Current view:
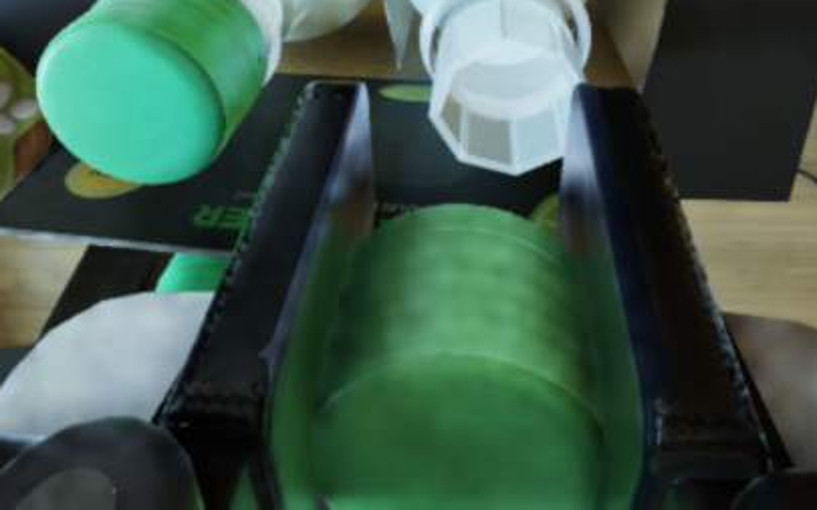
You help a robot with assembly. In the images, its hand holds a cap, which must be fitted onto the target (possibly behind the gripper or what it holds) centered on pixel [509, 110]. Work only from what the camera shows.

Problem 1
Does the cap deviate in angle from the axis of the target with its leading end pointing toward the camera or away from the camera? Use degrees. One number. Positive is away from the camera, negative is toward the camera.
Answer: 3
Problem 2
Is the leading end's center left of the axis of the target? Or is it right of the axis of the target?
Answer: left
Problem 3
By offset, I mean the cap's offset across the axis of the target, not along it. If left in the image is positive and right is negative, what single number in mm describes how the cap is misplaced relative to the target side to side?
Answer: +5.6 mm
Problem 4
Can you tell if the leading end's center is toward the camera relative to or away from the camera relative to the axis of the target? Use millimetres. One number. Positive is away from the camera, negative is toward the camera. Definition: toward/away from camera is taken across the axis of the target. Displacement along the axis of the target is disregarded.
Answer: 9.8
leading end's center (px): (462, 304)
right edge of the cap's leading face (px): (589, 308)
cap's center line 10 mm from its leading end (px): (459, 392)
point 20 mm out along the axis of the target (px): (517, 220)
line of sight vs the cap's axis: 46 degrees
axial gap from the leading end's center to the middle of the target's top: 21.9 mm
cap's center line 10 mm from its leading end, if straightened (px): (459, 396)
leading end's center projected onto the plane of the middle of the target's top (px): (467, 171)
